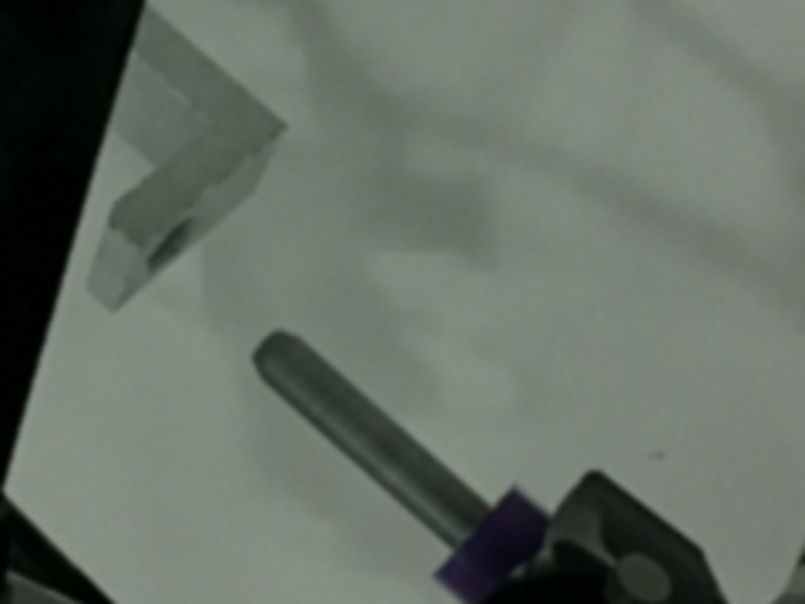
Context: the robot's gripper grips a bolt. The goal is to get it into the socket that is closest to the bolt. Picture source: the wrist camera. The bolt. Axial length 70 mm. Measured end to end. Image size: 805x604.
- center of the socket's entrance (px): [173, 242]
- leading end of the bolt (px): [264, 343]
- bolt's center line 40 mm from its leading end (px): [484, 538]
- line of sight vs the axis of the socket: 78°
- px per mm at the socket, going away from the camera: 1.5
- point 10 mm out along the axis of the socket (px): [226, 291]
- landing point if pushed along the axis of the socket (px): [167, 255]

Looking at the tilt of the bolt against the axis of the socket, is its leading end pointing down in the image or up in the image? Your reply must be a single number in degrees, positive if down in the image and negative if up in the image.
0

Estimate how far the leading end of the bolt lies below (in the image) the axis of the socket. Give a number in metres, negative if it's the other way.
0.002

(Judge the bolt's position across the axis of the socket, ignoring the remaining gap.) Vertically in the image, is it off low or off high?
Low
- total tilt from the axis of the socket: 5°
